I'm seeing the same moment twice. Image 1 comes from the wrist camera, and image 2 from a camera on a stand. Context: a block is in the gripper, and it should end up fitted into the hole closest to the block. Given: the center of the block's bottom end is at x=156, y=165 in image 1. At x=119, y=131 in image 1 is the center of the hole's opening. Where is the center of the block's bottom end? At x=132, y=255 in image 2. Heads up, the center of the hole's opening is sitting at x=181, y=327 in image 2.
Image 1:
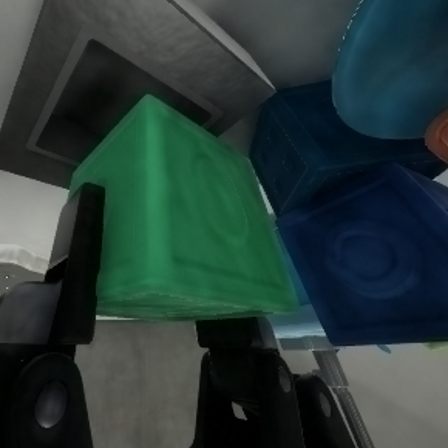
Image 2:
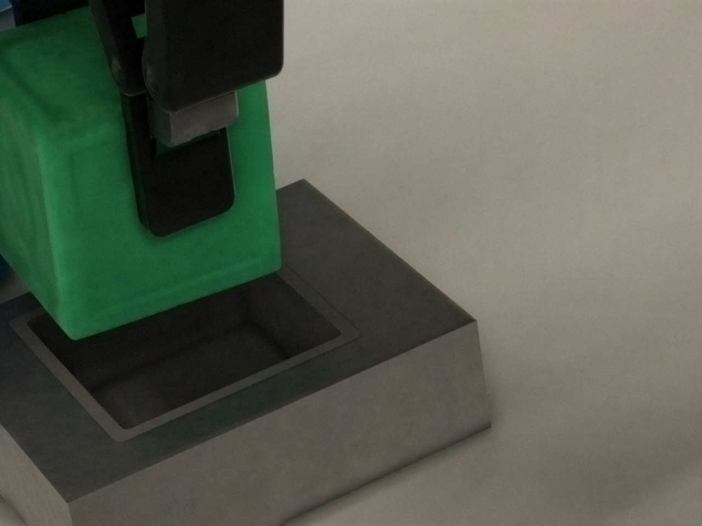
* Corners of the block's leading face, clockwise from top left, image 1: x=147, y=89, x=250, y=157, x=161, y=206, x=72, y=171
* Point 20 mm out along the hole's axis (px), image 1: x=120, y=167
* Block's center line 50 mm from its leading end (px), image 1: x=163, y=298
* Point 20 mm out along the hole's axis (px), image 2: x=166, y=256
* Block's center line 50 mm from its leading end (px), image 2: x=107, y=70
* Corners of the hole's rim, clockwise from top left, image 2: x=23, y=321, x=233, y=234, x=345, y=334, x=123, y=431
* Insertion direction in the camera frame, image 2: [0.14, 0.83, 0.54]
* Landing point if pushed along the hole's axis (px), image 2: x=142, y=300
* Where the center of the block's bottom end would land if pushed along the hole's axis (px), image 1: x=153, y=143
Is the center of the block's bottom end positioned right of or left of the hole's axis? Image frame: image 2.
Left
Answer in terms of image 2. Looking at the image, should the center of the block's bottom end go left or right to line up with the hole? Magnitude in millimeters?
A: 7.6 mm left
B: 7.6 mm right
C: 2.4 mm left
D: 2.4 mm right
B
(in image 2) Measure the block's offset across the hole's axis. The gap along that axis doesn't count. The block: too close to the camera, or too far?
Too far
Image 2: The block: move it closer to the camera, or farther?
Closer
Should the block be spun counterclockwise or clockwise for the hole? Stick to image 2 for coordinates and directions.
Counterclockwise
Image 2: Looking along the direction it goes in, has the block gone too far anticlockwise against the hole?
No
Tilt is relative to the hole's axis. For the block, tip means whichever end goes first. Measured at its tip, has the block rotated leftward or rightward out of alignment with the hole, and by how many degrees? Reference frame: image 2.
Leftward, 4°
